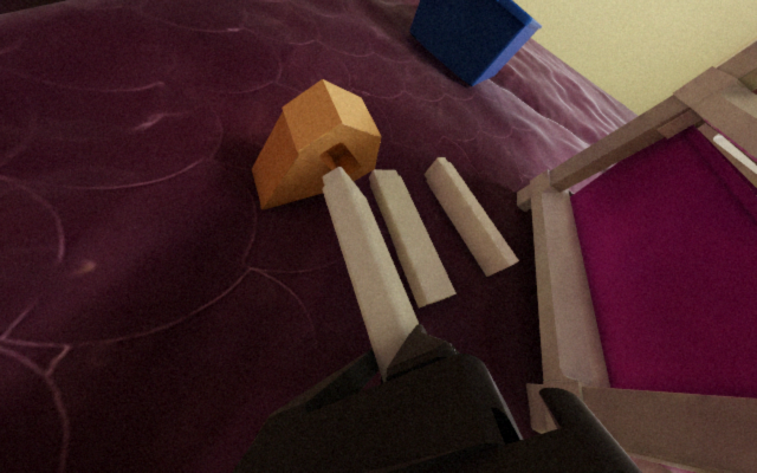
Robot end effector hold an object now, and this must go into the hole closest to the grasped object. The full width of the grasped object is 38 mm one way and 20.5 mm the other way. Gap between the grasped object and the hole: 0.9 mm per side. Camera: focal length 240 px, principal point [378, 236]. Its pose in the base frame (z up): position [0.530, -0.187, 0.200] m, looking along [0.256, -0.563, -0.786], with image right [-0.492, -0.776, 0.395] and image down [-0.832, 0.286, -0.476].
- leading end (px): [342, 184]
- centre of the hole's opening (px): [341, 162]
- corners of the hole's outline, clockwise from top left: [317, 156], [341, 140], [362, 166], [341, 179]
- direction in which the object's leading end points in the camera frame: [-0.34, -0.82, 0.46]
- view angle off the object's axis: 48°
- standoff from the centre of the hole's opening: 25.0 mm
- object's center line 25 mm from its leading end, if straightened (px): [352, 211]
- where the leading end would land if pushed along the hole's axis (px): [332, 159]
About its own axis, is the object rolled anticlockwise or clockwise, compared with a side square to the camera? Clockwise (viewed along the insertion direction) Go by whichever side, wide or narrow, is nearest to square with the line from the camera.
anticlockwise
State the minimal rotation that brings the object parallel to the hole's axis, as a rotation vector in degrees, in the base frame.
[-1, -6, 5]
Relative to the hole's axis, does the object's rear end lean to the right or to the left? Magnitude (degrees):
1° left
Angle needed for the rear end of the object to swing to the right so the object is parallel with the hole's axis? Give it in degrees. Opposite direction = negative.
1
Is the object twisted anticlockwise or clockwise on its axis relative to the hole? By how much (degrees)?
1° clockwise
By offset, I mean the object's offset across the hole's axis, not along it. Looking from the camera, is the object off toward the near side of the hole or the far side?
Near side
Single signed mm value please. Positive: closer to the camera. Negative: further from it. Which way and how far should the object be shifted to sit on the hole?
-6.9
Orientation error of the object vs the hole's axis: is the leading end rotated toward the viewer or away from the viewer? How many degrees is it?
7° away
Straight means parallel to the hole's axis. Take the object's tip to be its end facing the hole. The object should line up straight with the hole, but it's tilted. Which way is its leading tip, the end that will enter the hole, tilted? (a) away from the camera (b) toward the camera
a
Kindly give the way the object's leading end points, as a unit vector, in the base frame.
[0.97, -0.23, -0.10]
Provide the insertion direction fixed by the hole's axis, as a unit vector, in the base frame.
[0.99, -0.15, 0.00]
